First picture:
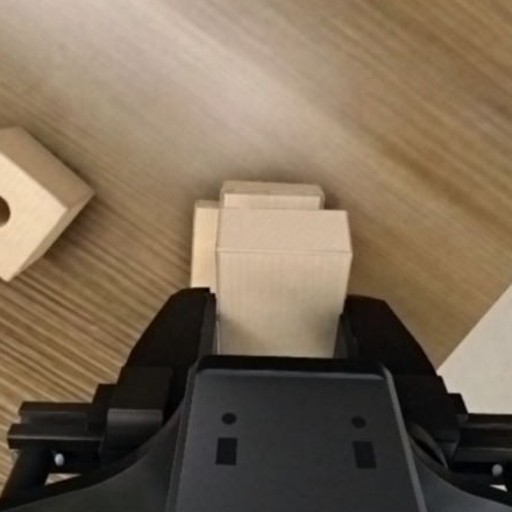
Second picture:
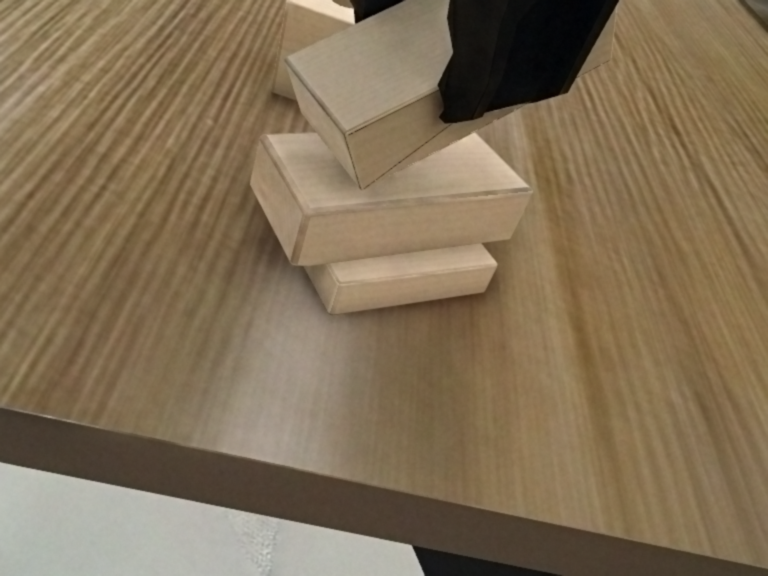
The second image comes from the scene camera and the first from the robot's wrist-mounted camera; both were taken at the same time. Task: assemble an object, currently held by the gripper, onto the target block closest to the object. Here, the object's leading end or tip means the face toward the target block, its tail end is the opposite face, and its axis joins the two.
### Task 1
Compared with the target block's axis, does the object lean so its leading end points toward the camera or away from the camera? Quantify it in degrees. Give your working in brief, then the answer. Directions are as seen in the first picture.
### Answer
If it were straight, the object would be seen about 19° from end-on
It's seen about 47° from end-on
Its tail end leans 47 - 19 = 28° away from the camera, so its leading end points toward the camera
=> Toward, 28 deg
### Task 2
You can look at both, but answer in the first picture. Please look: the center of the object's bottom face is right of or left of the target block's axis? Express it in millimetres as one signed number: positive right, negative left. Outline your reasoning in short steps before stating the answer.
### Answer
Leading end at x=277, y=298, target block at x=267, y=293
Gap along the axis ≈ 20.0 mm
Pushed straight on, it lands at x=276, y=276
Its miss has a component of 9.2 px right
Scale that way ≈ 3.42 px/mm
Offset = 9.2 / 3.42 = 2.7 mm
=> 2.7
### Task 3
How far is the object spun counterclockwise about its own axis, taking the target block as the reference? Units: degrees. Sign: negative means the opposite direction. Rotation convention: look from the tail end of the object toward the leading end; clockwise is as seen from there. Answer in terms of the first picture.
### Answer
1
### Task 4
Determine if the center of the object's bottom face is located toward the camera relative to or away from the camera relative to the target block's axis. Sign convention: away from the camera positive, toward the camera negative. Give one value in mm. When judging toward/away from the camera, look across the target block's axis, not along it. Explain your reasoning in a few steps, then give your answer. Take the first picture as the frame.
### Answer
The first picture: leading end at x=277, y=298, target block at x=267, y=293
The second picture: leading end at x=453, y=88, target block at x=401, y=162
Let g be the gap along the axis, d the offset away from the first picture's camera, and s the offset to the right in the first picture
s ≈ 2.7 mm
In the first picture it looks 1.4 mm out along the axis: 0.32 g + 0.95 d - 0.02 s = 1.4
In the second picture it looks 18.2 mm out along the axis: 0.87 g - 0.35 d - 0.36 s = 18.2
Solving: g = 19.9 mm, d = -5.2 mm
=> -5.2
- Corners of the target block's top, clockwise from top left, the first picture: x=219, y=187, x=325, y=192, x=310, y=388, x=215, y=384
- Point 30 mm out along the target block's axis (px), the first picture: x=268, y=332
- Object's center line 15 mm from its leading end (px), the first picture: x=278, y=343
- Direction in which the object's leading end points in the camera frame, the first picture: [0.01, -0.73, 0.68]
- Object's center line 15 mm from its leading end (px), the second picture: x=446, y=29
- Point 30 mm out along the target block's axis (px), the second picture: x=441, y=39
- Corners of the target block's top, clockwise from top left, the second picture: x=254, y=131, x=471, y=123, x=536, y=190, x=308, y=213
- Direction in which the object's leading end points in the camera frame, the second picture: [0.16, 0.56, 0.81]
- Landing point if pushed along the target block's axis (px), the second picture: x=425, y=166
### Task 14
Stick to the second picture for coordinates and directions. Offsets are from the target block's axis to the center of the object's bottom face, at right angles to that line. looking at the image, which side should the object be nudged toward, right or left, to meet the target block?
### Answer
left
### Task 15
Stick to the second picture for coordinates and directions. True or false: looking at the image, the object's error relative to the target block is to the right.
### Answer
True
